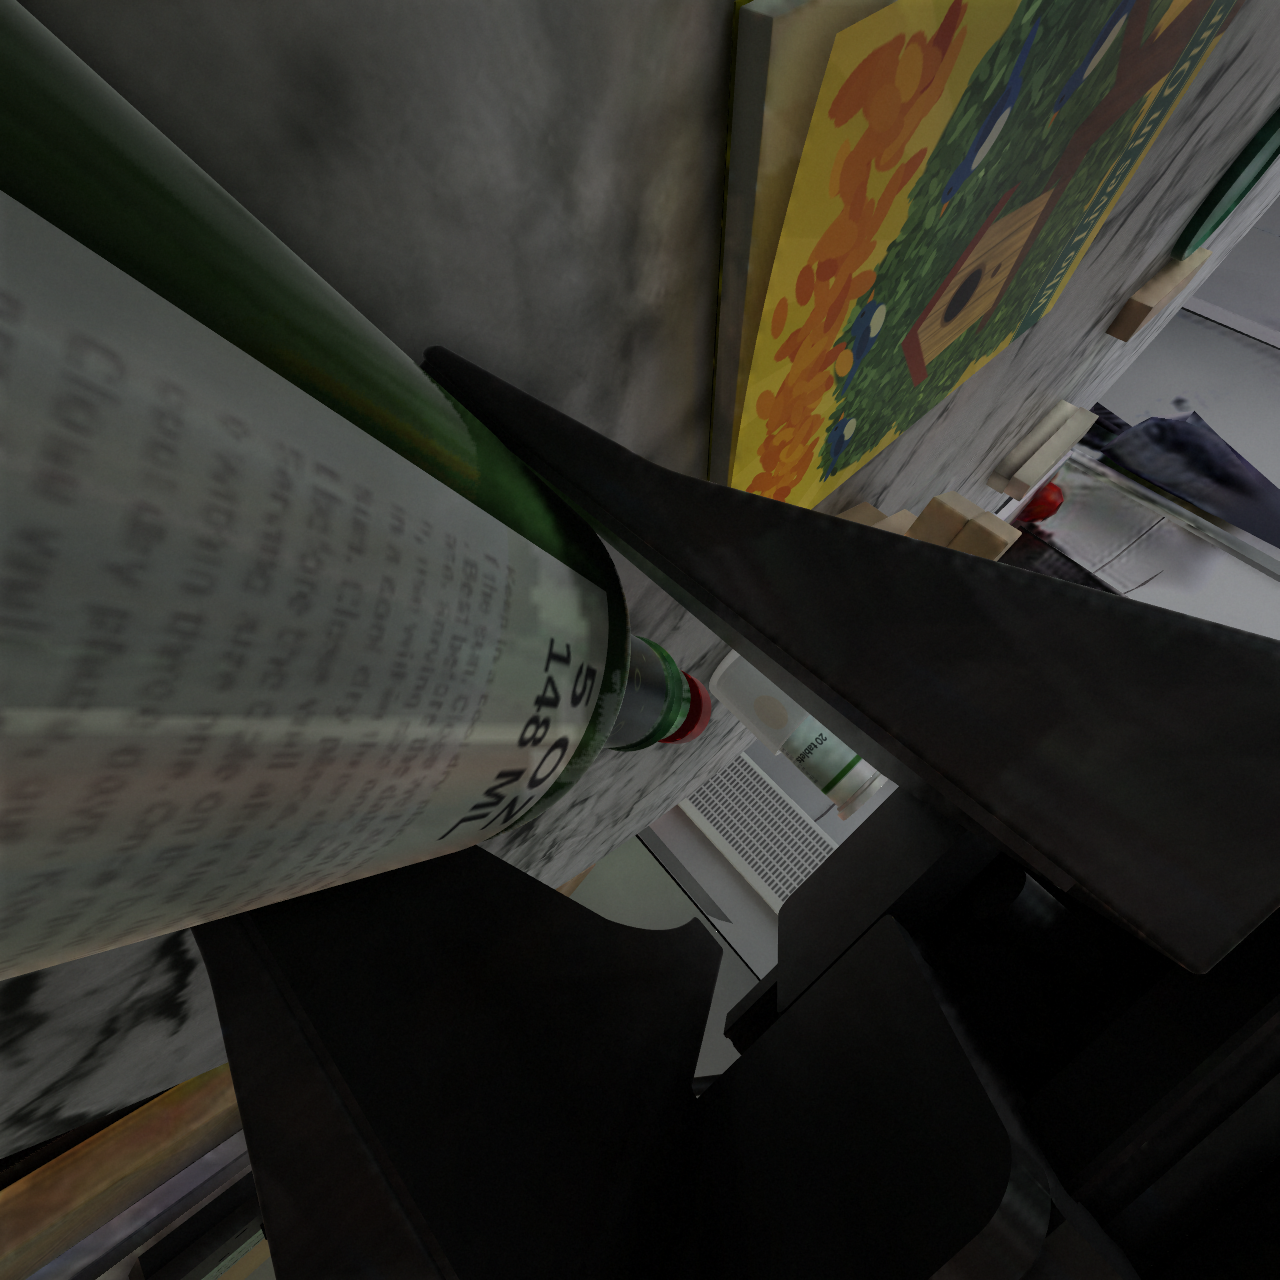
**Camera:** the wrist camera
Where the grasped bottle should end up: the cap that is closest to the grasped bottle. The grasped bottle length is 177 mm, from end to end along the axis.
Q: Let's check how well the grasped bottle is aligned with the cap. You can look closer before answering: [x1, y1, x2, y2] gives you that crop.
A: [460, 470, 810, 820]
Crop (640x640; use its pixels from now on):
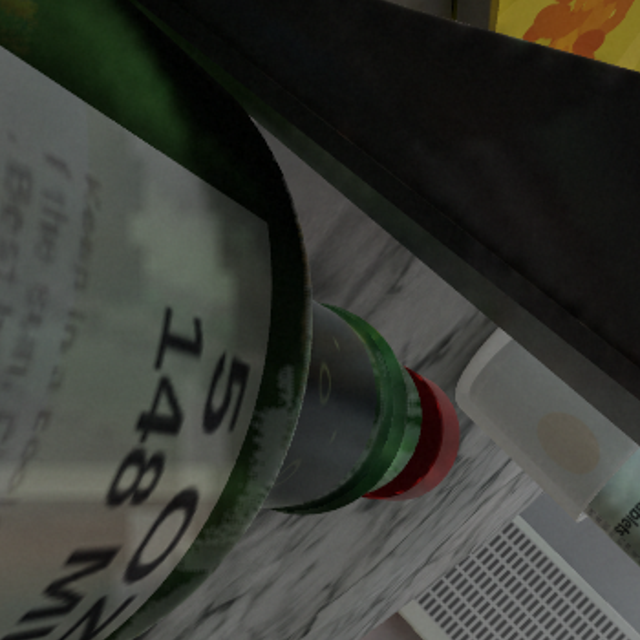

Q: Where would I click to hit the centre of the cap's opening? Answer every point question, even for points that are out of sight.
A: (375, 428)

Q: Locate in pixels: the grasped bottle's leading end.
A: (346, 417)

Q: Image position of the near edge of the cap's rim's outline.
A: (438, 448)

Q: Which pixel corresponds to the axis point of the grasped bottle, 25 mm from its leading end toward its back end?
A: (282, 402)

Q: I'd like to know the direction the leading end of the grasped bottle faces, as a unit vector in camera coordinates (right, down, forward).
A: [0.32, 0.17, 0.93]

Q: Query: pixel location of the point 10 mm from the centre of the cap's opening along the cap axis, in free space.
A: (357, 423)

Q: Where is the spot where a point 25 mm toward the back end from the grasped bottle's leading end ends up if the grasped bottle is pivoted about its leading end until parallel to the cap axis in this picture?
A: (281, 396)

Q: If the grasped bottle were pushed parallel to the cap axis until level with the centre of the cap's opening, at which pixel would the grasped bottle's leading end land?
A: (396, 433)

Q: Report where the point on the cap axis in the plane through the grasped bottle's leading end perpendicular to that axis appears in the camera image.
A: (322, 412)

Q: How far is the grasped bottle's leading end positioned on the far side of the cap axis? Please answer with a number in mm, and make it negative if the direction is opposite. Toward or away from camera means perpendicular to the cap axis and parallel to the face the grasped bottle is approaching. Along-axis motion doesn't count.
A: -3.8

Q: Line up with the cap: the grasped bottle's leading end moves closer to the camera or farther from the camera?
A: farther

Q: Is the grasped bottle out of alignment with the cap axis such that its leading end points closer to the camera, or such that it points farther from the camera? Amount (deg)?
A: 1° farther

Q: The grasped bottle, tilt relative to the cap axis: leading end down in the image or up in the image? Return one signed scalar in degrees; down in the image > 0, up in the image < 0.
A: -1

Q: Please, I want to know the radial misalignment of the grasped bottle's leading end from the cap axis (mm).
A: 3.8
